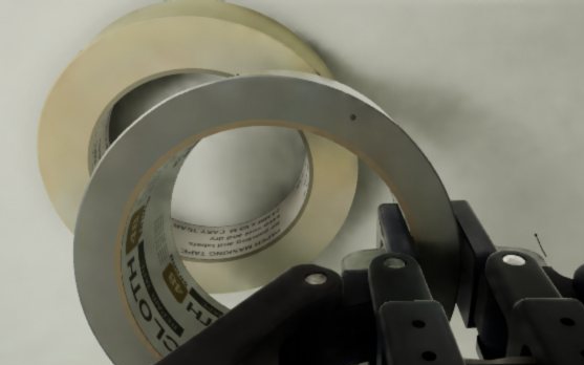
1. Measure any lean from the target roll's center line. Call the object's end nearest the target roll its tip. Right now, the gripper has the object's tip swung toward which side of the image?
Right
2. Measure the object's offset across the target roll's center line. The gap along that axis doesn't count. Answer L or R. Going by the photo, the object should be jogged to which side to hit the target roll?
L
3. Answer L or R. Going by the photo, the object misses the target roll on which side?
R
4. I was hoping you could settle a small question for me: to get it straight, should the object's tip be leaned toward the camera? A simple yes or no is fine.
Yes
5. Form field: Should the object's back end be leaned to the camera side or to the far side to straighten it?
The back end should be leaned 17° to the far side.
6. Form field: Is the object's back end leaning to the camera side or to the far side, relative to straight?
The back end leans 17° to the camera side.
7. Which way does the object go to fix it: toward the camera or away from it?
Toward the camera, 1.4 mm.
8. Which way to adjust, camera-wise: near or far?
Near.
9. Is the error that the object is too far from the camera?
Yes
